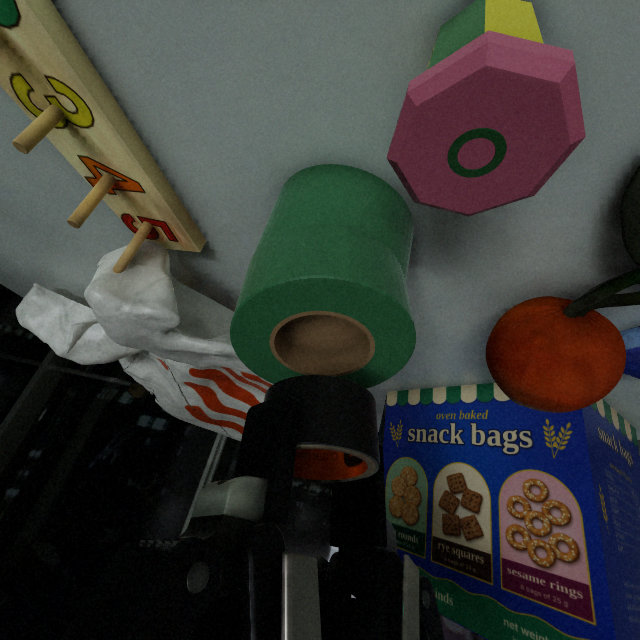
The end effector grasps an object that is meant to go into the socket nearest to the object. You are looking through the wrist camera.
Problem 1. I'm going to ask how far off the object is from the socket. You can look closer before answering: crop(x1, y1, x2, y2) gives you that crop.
crop(240, 260, 470, 490)
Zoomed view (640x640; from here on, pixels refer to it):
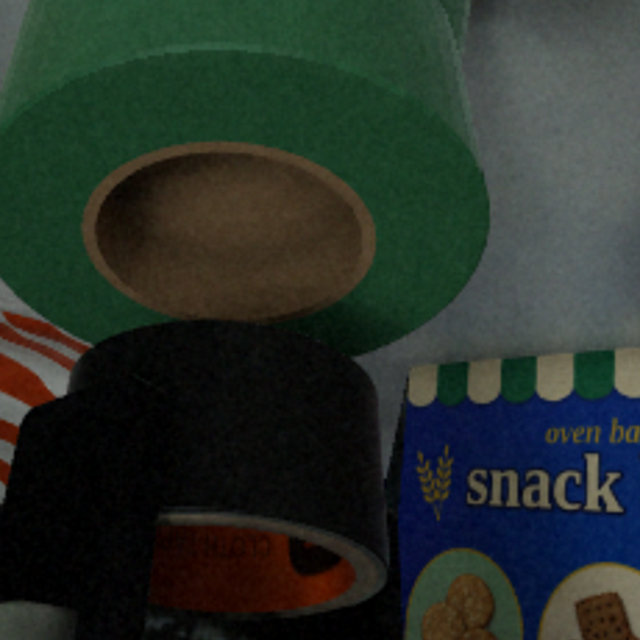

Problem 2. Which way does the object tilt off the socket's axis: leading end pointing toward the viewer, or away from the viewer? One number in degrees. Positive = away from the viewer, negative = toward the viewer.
-3
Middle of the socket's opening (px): x=228, y=244
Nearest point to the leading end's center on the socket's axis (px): x=221, y=406
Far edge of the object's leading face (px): x=220, y=459

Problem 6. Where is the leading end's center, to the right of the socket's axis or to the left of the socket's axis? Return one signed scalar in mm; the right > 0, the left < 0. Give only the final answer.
0.2
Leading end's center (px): x=223, y=397

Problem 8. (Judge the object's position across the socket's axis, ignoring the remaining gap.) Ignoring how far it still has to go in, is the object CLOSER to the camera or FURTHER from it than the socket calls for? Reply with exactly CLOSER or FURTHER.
CLOSER
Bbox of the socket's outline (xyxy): [95, 151, 362, 319]
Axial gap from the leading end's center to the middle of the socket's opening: 31.7 mm
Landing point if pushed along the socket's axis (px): x=230, y=234
